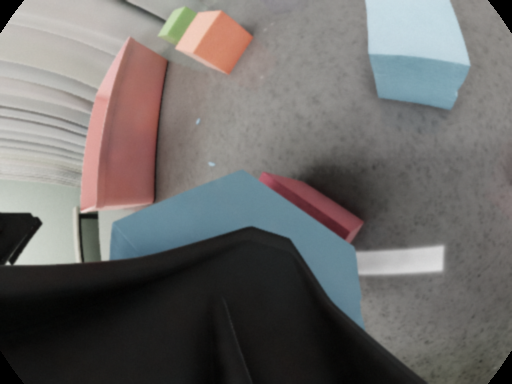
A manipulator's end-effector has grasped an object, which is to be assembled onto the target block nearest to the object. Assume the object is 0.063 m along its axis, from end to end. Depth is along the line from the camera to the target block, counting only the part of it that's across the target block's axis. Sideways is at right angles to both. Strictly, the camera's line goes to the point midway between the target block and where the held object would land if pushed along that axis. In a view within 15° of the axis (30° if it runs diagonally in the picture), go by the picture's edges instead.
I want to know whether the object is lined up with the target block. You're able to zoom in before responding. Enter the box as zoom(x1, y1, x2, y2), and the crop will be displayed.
zoom(150, 80, 450, 380)
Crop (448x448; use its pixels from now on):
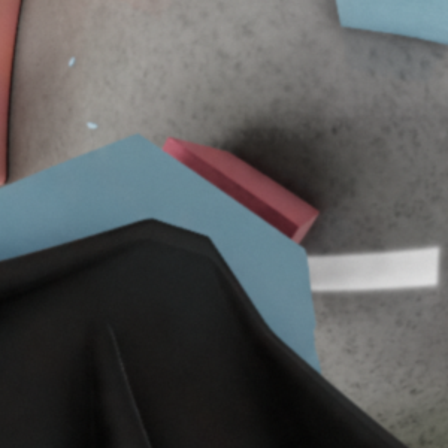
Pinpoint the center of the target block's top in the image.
(186, 243)
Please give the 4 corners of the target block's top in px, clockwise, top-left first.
(167, 134), (300, 226), (203, 348), (107, 251)
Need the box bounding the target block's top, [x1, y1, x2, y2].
[107, 134, 300, 348]
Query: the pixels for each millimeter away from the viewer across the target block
2.3
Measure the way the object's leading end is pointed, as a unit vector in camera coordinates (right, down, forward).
[0.34, -0.23, 0.91]
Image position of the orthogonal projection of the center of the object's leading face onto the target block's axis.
(157, 252)
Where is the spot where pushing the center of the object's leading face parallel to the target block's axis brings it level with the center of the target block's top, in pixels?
(196, 253)
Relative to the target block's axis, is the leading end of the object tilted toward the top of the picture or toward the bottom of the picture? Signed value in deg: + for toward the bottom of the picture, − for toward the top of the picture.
-21
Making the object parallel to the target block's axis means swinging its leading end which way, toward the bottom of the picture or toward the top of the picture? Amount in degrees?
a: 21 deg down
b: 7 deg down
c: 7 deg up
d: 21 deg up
a
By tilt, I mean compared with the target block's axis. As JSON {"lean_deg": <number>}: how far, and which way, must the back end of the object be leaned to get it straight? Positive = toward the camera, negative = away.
{"lean_deg": -8}
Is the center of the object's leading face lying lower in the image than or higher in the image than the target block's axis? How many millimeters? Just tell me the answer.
Lower, 4.7 mm
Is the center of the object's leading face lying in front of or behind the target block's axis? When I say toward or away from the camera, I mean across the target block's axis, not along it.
In front
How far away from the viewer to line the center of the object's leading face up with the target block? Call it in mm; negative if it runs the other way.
3.0
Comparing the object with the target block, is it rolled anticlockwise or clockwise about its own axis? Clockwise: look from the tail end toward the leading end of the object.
Clockwise
